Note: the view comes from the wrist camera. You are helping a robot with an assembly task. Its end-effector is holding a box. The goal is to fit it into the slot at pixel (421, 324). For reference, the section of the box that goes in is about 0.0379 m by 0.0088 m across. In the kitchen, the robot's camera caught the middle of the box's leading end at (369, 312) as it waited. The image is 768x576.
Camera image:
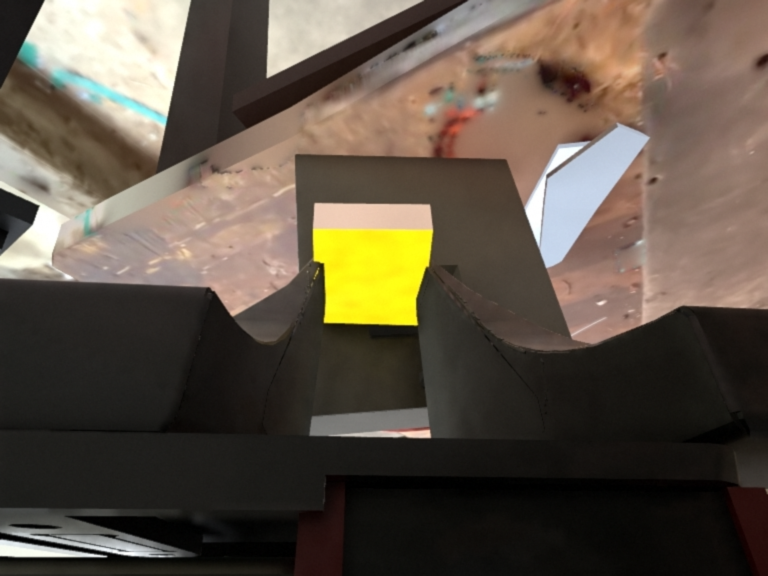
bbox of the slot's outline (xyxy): [366, 310, 475, 338]
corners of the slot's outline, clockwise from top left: (366, 314), (469, 310), (475, 333), (369, 338)
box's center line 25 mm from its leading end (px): (376, 273)
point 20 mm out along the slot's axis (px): (434, 295)
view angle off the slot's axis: 31°
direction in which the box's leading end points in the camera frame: [-0.13, 0.53, 0.84]
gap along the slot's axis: 0.6 mm
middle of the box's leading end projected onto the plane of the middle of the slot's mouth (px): (368, 313)

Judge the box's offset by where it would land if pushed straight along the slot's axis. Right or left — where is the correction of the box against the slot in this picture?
Right

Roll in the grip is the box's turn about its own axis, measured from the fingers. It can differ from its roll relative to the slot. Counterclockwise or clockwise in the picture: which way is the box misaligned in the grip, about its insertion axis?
counterclockwise

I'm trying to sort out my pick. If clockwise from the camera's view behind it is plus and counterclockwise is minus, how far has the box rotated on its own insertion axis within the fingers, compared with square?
-2°

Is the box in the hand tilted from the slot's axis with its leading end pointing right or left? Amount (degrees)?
1° right

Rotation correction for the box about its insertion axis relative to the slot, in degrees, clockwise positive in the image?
-5

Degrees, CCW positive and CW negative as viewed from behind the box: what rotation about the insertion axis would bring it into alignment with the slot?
5°
